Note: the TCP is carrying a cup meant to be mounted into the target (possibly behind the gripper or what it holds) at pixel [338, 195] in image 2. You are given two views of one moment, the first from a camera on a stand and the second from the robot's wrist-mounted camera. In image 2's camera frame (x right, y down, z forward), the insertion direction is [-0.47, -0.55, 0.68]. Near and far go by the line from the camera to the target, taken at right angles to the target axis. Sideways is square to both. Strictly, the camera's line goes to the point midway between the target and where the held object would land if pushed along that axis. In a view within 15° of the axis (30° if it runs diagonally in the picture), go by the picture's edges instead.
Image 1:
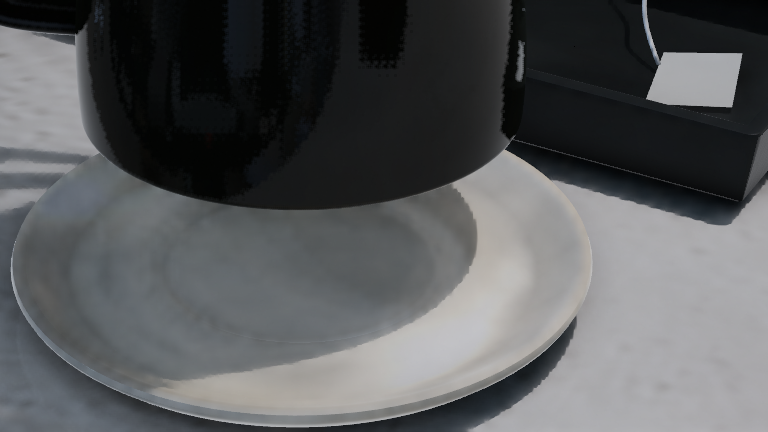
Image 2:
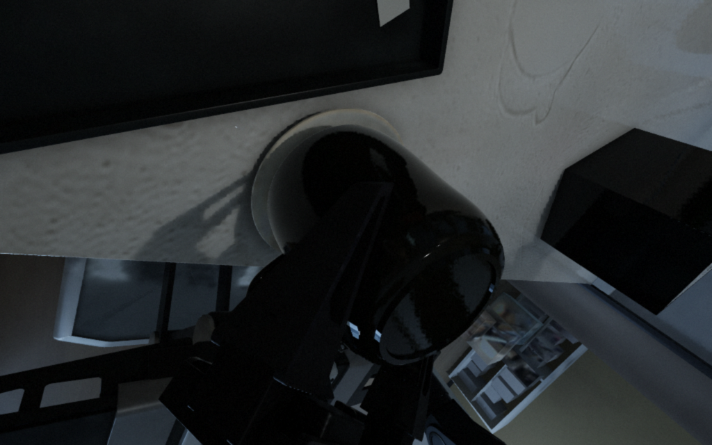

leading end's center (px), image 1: (302, 110)
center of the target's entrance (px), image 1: (302, 245)
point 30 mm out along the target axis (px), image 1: (300, 114)
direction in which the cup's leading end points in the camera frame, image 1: [-0.01, 0.88, 0.47]
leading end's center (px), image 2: (341, 198)
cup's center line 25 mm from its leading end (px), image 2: (360, 219)
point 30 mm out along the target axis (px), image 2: (359, 219)
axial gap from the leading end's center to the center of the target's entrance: 22.2 mm
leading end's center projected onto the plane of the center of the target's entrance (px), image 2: (326, 181)
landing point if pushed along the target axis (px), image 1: (303, 205)

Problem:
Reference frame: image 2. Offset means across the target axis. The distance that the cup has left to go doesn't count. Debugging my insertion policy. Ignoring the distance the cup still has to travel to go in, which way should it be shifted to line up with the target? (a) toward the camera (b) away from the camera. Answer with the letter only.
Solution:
b

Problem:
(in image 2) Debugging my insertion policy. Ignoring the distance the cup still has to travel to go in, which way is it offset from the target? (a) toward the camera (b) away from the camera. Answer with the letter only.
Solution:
a

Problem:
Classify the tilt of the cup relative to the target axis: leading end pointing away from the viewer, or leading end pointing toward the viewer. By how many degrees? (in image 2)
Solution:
3 deg away

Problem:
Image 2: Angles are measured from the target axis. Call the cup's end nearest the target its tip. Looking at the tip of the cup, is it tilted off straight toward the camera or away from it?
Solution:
Away
